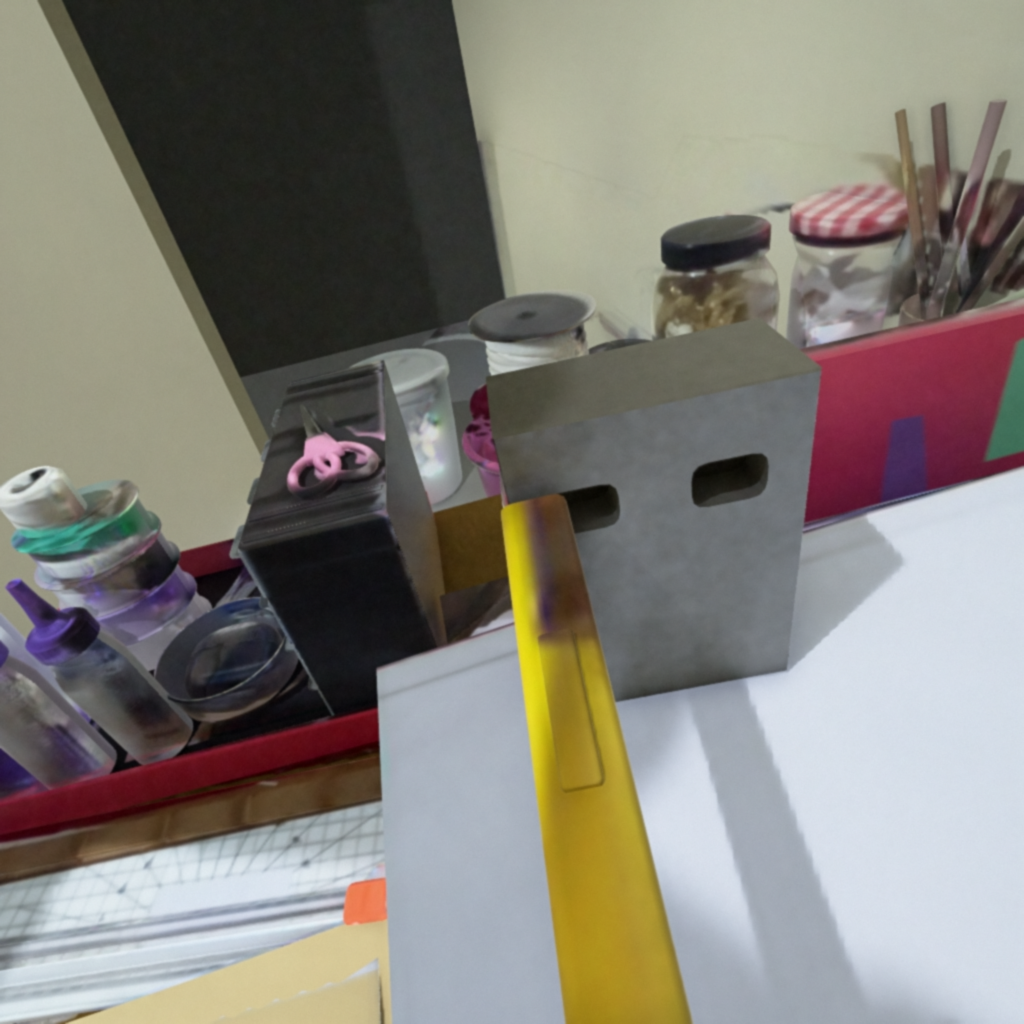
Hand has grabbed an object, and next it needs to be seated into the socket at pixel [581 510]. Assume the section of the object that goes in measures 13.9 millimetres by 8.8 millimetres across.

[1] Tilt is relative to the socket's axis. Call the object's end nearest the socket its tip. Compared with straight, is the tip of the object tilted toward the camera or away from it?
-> The tip is tilted 8° toward the camera.
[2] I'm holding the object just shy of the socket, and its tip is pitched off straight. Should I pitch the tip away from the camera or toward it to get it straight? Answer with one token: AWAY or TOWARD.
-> AWAY
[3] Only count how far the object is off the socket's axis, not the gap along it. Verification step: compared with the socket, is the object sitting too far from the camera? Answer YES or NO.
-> NO
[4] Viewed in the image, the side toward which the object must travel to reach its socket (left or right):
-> Right
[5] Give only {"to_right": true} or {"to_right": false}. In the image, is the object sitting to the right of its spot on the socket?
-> {"to_right": false}
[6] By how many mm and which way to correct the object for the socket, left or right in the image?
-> 10.0 mm right
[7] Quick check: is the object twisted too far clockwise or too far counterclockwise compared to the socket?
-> counterclockwise
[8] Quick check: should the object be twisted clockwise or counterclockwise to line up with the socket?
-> clockwise
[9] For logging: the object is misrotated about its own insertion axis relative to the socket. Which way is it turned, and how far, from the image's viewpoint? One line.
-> counterclockwise 3 degrees
